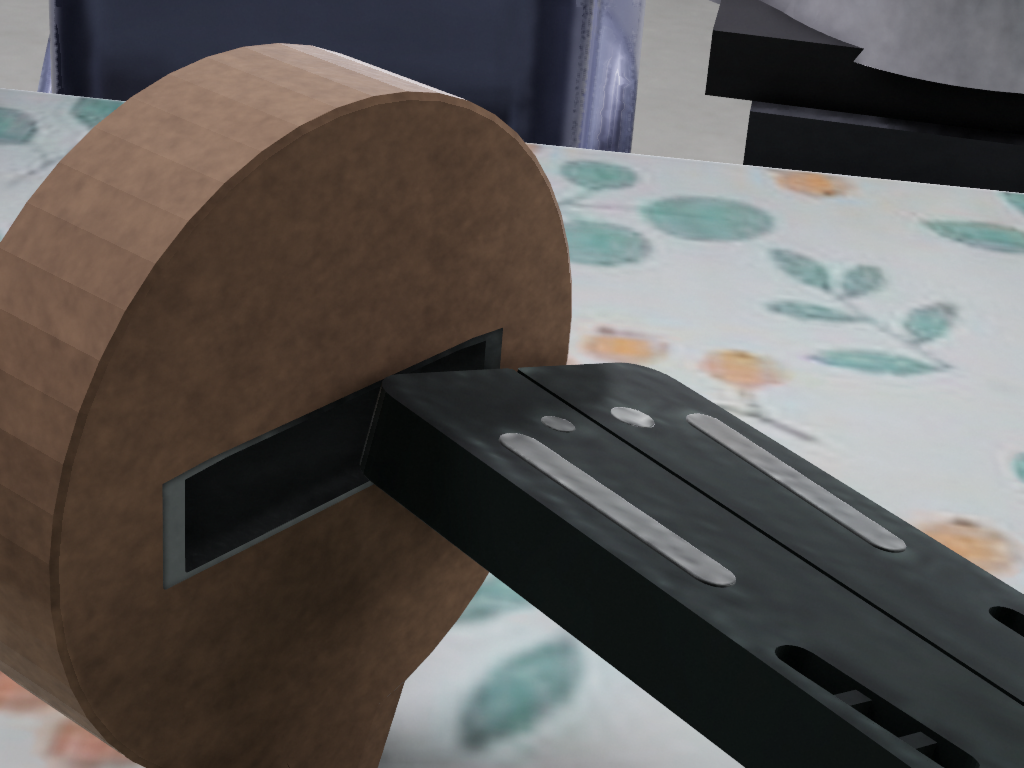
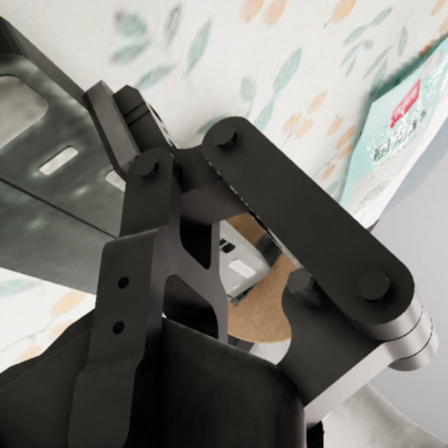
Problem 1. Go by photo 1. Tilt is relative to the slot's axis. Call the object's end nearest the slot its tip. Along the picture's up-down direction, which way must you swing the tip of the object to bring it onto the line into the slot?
Downward
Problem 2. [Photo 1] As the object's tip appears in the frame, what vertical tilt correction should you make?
Tip tilted down
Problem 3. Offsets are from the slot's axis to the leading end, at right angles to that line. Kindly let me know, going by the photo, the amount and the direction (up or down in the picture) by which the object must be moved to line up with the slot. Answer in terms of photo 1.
Down, 16.1 mm
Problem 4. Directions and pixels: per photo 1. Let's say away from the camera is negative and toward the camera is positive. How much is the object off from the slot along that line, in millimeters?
-24.3 mm
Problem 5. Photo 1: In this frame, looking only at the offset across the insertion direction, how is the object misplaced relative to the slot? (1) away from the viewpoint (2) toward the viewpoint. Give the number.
1
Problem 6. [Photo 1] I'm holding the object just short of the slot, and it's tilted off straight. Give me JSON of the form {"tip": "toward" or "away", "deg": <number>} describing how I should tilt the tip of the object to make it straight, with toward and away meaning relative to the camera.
{"tip": "toward", "deg": 6}
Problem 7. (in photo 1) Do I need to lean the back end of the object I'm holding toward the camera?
No.
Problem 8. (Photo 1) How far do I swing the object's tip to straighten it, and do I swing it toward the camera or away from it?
6°, toward the camera
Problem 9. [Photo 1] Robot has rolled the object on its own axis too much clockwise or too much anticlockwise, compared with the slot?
clockwise
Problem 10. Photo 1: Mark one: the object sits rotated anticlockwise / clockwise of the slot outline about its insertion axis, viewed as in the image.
clockwise
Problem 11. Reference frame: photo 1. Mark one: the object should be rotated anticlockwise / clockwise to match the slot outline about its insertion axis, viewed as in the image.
anticlockwise
